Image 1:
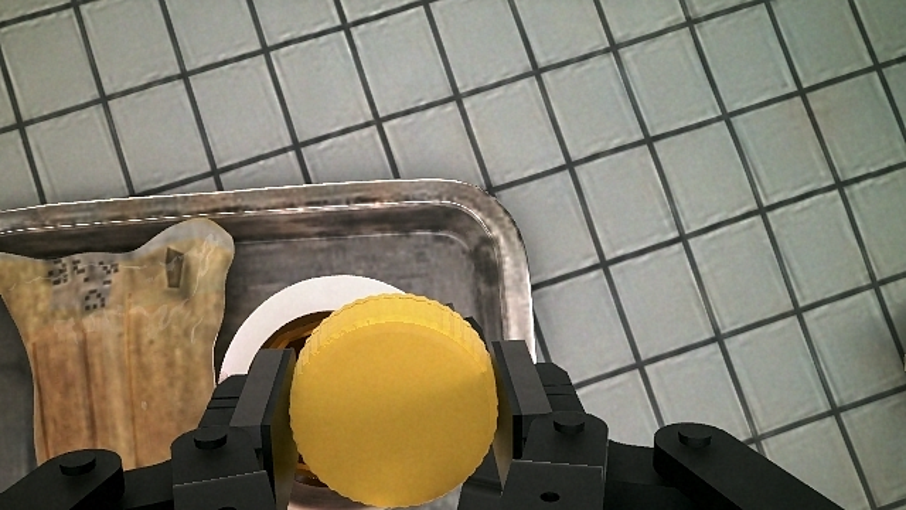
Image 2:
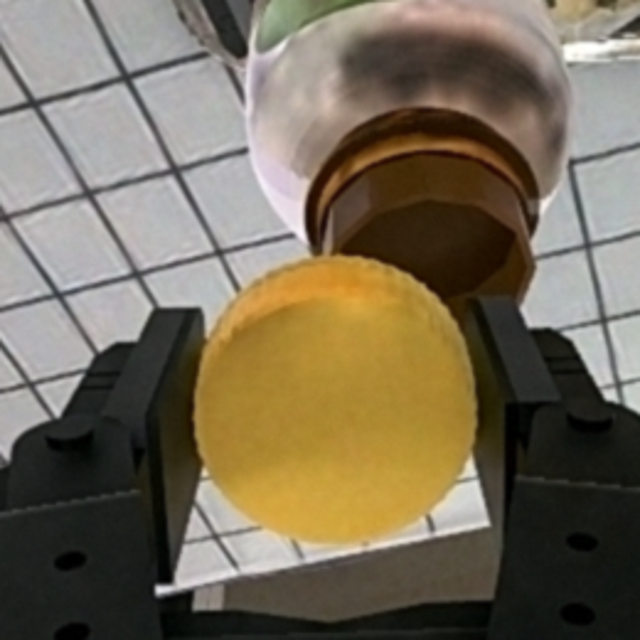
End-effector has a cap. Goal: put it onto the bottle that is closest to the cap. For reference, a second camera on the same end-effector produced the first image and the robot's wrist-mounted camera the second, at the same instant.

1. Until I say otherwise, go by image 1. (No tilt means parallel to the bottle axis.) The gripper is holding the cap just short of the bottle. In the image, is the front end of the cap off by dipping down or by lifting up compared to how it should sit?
up
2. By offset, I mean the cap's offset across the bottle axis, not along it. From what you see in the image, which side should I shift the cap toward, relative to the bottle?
The left
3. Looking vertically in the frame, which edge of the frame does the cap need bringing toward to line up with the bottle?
The bottom edge
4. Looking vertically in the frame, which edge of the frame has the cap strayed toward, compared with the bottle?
The top edge
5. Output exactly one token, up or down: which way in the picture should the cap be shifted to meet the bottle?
down
